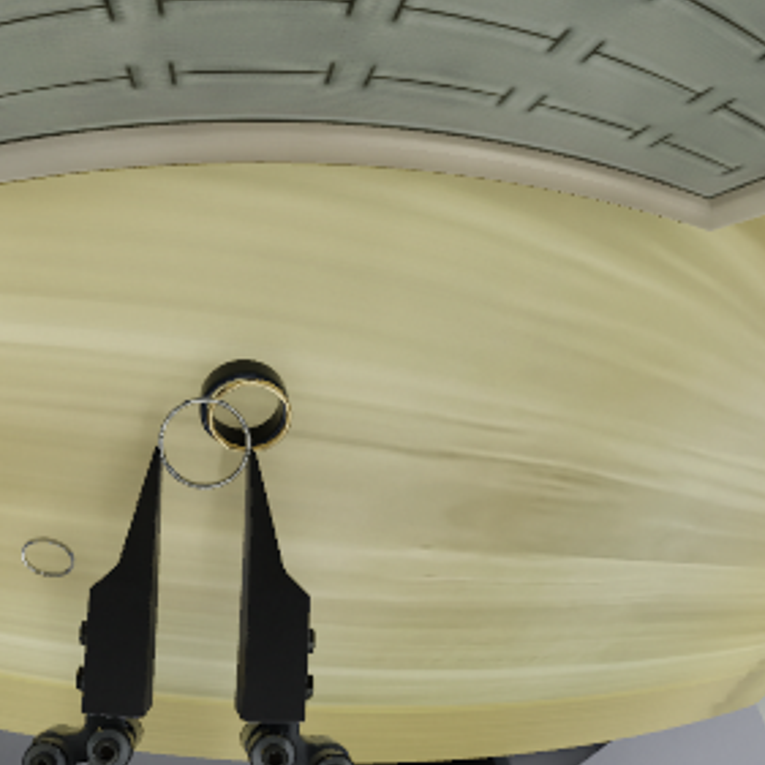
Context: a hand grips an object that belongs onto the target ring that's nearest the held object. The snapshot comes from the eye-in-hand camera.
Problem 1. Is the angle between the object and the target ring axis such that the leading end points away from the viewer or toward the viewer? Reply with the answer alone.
away

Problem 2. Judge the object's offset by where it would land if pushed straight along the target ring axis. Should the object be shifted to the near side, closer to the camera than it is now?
No

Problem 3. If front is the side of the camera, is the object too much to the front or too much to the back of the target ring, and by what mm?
Too much to the front, 3.5 mm.
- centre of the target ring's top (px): (250, 419)
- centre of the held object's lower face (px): (204, 442)
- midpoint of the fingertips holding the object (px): (204, 443)
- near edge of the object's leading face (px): (200, 396)
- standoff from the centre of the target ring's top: 14.0 mm
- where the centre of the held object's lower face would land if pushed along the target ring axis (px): (204, 410)
